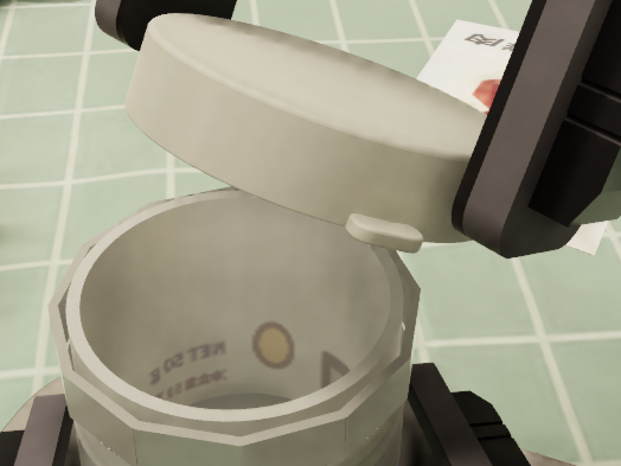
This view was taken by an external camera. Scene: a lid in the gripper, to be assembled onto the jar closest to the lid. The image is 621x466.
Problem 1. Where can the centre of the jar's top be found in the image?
[236, 289]

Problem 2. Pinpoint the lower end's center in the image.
[315, 161]

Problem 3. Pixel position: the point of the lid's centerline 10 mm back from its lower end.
[338, 93]

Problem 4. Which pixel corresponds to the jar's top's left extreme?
[66, 290]

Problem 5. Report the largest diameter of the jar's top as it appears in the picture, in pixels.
341 px

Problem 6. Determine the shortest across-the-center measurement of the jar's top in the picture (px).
232 px

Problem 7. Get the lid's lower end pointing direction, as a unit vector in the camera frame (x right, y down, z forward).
[-0.32, 0.92, 0.24]

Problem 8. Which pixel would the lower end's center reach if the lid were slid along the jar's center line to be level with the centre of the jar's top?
[313, 239]

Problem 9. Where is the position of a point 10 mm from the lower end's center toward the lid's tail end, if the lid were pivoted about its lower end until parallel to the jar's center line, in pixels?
[316, 100]

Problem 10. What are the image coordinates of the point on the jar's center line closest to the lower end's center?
[233, 208]

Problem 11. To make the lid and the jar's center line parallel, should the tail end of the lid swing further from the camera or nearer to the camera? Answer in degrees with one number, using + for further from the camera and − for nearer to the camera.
-20

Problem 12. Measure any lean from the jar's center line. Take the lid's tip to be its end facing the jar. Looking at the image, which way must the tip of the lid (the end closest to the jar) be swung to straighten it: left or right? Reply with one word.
right

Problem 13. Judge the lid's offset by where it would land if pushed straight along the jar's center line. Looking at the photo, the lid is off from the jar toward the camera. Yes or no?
No

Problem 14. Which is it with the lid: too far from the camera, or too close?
Too far from the camera, 10 mm.
